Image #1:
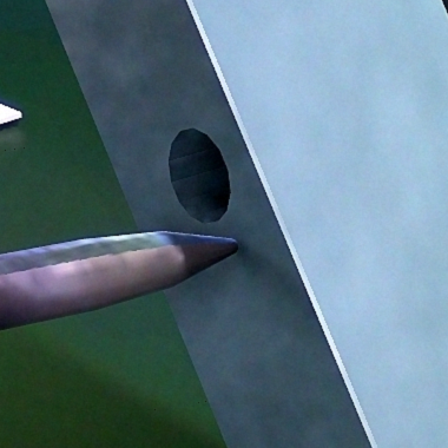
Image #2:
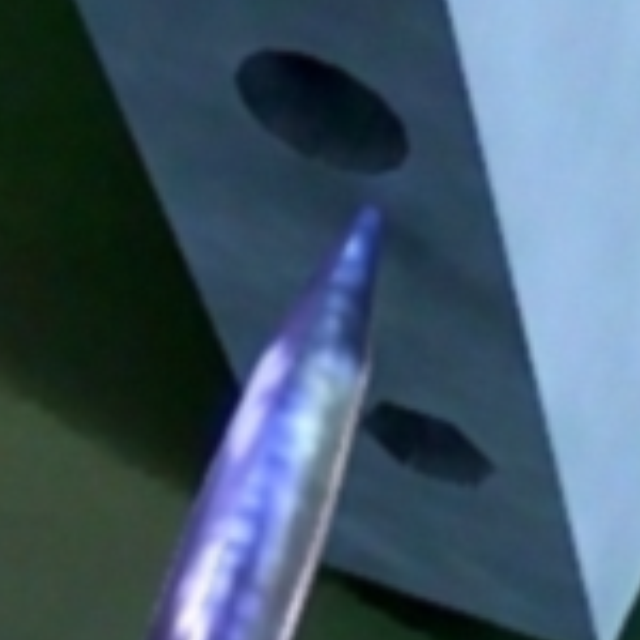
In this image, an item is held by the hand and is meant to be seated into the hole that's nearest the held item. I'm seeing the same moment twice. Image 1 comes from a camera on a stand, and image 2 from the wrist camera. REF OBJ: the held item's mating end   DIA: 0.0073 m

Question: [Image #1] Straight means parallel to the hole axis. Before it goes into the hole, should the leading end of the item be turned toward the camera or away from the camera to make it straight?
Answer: toward
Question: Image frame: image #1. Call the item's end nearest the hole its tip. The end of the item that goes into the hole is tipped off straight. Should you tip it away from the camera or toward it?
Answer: toward
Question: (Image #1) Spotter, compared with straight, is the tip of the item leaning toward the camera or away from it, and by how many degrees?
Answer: Away from the camera, 9°
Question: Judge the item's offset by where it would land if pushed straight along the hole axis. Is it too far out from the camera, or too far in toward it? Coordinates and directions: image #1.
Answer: Too far in toward the camera, 3 mm.
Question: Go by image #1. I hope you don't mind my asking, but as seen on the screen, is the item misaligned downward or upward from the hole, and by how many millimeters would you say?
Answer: Downward, 10 mm
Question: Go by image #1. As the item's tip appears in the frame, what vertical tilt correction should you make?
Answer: Tip tilted up
